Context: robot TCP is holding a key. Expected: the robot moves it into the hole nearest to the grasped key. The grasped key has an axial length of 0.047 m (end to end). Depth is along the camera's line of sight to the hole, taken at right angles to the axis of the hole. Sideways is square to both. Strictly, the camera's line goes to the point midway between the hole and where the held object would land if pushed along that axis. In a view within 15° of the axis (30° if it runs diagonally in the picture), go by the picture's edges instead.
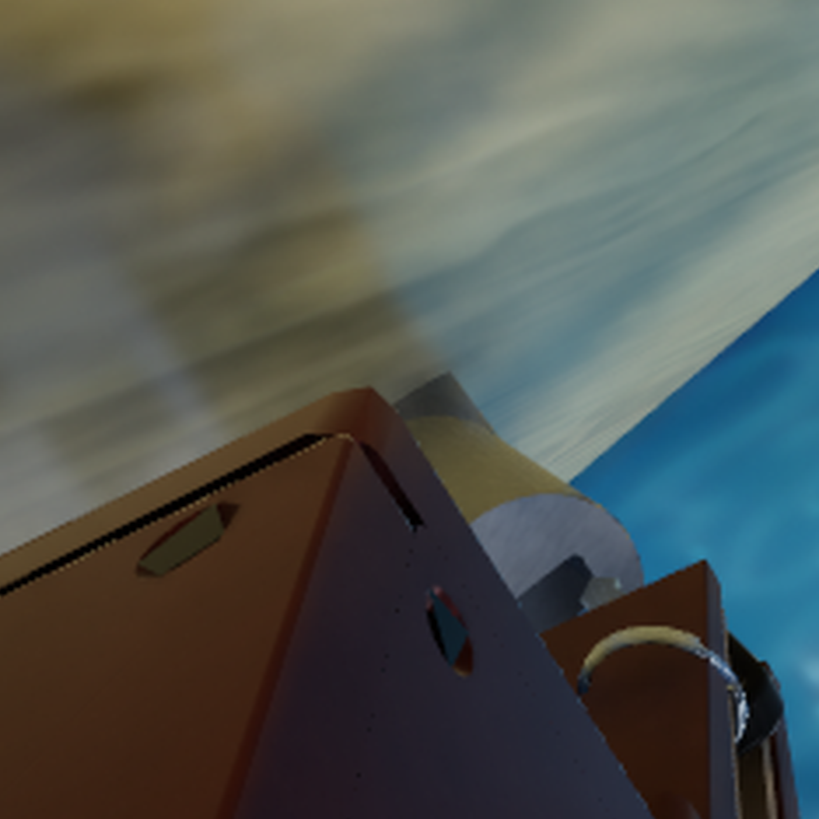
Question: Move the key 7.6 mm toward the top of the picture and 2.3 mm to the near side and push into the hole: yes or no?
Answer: No. That move goes the wrong way. Swing the key's back end 10.3° toward the top of the picture and 6.9° to the far side, pivoting on its leading end. Shift the key 7.6 mm toward the bottom of the picture and 2.3 mm to the near side. Then slide it straight in.
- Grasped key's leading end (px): [594, 582]
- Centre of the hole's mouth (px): [533, 616]
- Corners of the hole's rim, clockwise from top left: [461, 641], [577, 550], [603, 592], [488, 683]
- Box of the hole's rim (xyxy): [461, 550, 603, 683]
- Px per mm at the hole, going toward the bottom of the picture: 8.6
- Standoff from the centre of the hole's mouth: 2.6 mm
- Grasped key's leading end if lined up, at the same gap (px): [542, 623]
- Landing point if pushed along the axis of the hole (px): [585, 575]
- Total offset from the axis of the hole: 7.9 mm
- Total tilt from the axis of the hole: 12.4°
